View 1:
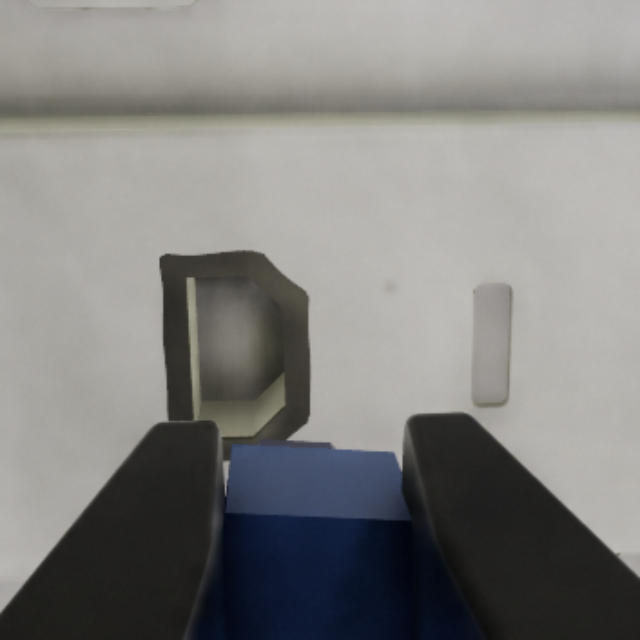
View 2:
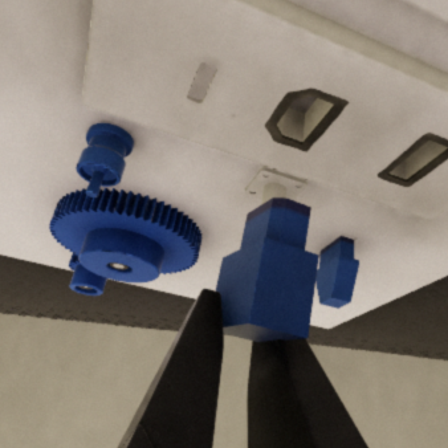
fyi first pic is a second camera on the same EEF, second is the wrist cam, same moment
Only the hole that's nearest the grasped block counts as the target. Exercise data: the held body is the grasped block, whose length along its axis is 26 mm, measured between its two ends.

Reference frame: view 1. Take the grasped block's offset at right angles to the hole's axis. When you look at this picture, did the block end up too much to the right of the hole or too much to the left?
right
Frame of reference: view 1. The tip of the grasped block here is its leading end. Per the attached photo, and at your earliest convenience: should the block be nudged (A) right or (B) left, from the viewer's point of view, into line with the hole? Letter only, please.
B
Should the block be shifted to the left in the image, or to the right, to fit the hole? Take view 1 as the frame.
It should be shifted to the left.
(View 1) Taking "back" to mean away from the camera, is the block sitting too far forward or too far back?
too far back
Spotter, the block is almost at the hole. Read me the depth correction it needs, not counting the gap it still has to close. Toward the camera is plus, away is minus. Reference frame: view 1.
+4 mm
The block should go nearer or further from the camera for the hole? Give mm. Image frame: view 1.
Nearer, 4 mm.
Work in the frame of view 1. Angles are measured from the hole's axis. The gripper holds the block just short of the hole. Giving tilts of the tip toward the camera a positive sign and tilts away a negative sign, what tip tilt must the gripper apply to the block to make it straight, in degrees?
+9°
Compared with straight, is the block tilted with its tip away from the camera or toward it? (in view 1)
It's tilted with its tip away from the camera.
